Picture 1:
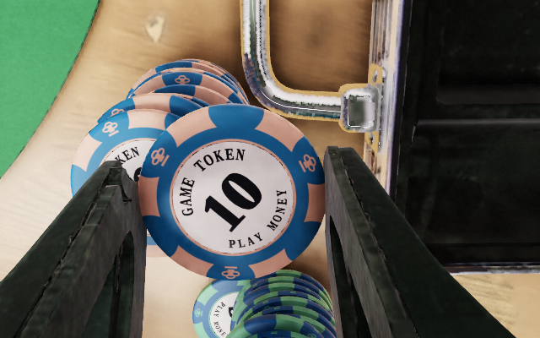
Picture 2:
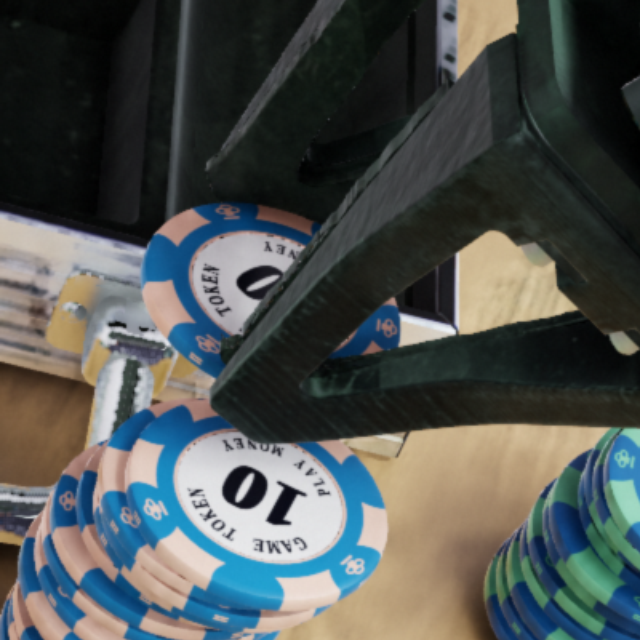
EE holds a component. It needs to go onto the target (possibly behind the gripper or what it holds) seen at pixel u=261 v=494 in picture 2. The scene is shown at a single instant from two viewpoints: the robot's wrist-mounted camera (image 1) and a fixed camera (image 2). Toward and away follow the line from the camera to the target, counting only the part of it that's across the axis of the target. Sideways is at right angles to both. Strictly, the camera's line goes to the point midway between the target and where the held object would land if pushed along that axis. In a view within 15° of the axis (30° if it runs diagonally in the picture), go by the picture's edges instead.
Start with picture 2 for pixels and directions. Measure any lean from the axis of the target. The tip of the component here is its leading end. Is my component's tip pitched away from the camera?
No.

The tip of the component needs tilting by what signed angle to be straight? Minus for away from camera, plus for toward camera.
-2°

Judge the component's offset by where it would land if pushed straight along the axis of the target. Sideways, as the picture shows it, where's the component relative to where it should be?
Too far left

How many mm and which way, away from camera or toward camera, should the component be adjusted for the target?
20.8 mm toward the camera.

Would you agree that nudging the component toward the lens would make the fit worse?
No
